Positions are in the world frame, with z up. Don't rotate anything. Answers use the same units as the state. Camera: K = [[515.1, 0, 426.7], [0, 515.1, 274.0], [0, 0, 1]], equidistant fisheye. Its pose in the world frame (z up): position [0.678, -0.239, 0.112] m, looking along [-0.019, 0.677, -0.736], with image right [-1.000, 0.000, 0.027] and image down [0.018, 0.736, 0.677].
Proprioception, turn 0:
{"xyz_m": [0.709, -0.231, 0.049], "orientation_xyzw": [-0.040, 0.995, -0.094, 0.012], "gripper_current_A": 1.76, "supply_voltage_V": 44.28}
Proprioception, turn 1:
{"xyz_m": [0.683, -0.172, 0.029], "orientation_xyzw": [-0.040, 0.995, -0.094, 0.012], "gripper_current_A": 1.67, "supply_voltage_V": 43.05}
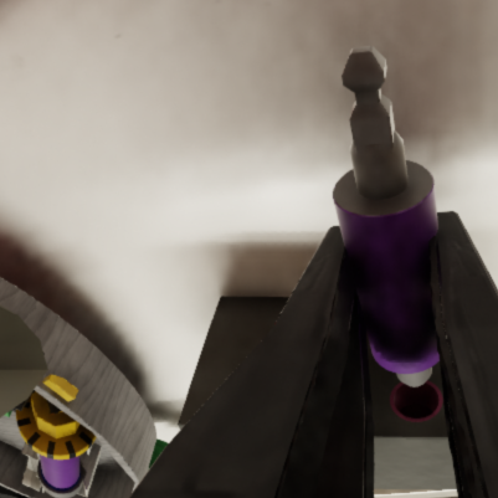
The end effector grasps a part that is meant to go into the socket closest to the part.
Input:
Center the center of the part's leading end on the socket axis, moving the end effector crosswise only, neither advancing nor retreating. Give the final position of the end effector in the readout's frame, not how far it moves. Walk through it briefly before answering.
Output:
Now at [0.683, -0.172, 0.029]
Move by [0.000, 0.000, 0.003]
x: 0.683 + 0.000 = 0.683
y: -0.172 + 0.000 = -0.172
z: 0.029 + 0.003 = 0.032
Answer: [0.683, -0.172, 0.032]
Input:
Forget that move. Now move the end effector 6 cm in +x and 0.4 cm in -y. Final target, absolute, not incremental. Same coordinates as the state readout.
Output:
[0.743, -0.176, 0.029]
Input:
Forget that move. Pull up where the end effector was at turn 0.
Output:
[0.709, -0.231, 0.049]
